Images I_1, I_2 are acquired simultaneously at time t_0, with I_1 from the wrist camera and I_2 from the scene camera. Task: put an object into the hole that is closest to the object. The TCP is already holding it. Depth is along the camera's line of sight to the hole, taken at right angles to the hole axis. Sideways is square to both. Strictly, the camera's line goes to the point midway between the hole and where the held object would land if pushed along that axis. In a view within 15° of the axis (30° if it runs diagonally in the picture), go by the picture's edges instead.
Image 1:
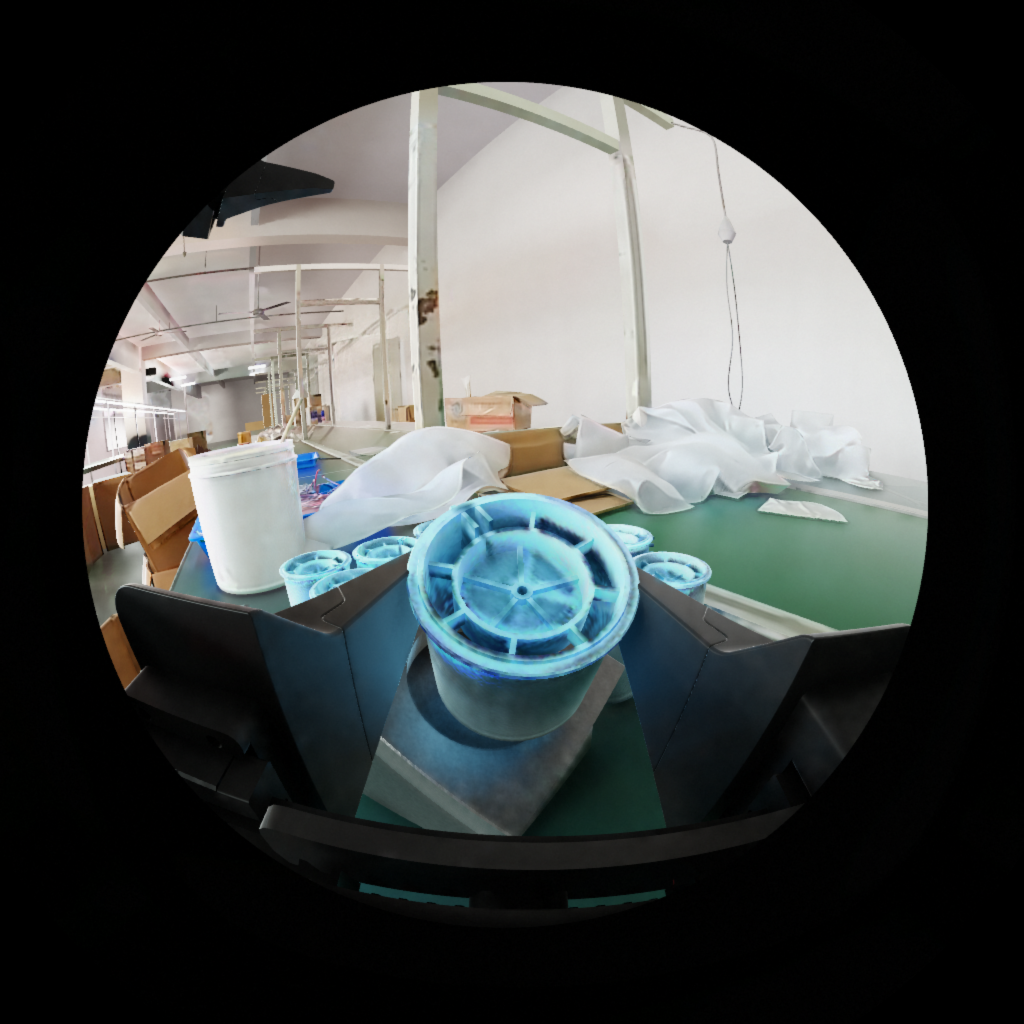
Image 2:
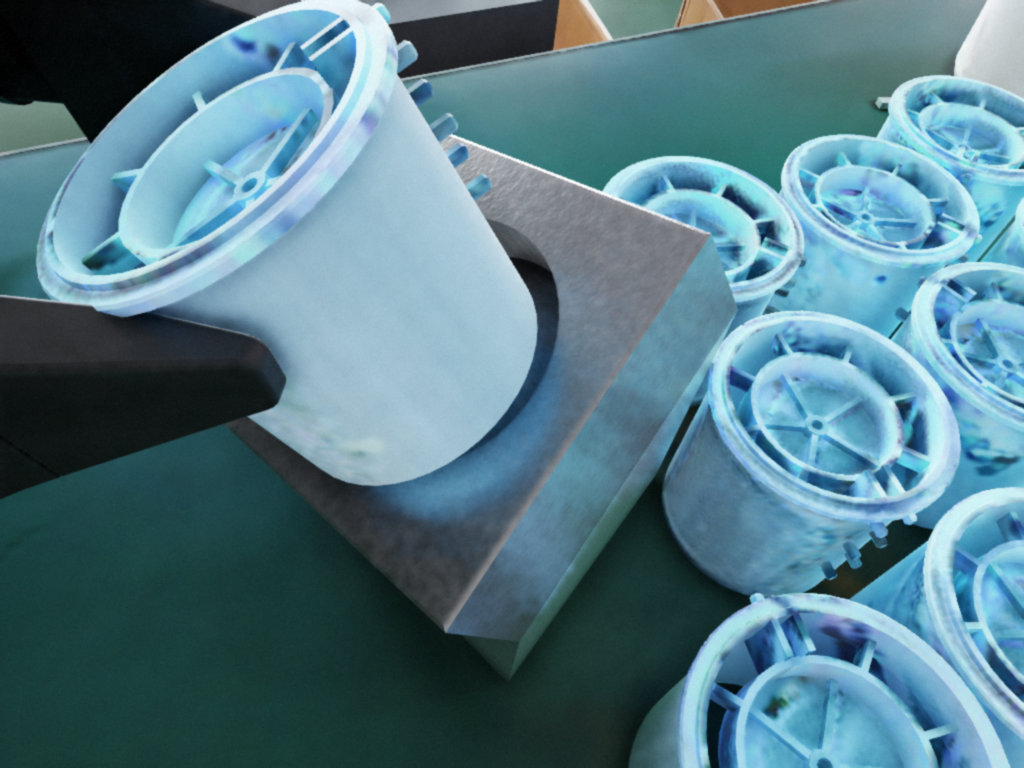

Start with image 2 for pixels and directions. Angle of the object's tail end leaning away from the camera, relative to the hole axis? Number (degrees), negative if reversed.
6
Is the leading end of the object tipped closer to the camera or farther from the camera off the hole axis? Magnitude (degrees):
6 deg closer
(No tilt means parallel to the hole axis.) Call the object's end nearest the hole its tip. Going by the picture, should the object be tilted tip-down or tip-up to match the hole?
tip-up
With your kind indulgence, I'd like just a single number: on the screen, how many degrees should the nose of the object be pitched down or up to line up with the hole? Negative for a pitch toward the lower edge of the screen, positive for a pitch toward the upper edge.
+9°
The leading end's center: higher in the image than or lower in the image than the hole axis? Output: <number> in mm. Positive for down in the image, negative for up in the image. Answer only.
6.3
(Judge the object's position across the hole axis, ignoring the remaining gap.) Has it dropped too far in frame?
Yes
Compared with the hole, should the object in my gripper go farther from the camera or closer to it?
It should go farther from the camera.
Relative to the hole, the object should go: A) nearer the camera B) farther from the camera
B
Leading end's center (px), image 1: [511, 670]
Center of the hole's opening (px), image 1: [485, 674]
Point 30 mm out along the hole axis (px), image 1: [505, 631]
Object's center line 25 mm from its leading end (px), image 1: [516, 632]
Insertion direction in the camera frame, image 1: [-0.24, 0.71, 0.66]
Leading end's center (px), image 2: [411, 361]
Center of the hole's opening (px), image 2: [432, 335]
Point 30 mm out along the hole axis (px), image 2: [338, 260]
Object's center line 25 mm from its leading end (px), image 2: [333, 276]
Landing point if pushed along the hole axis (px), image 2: [427, 372]
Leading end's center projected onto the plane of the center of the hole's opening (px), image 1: [507, 677]
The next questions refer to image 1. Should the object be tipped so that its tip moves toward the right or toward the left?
Its tip should move toward the left.
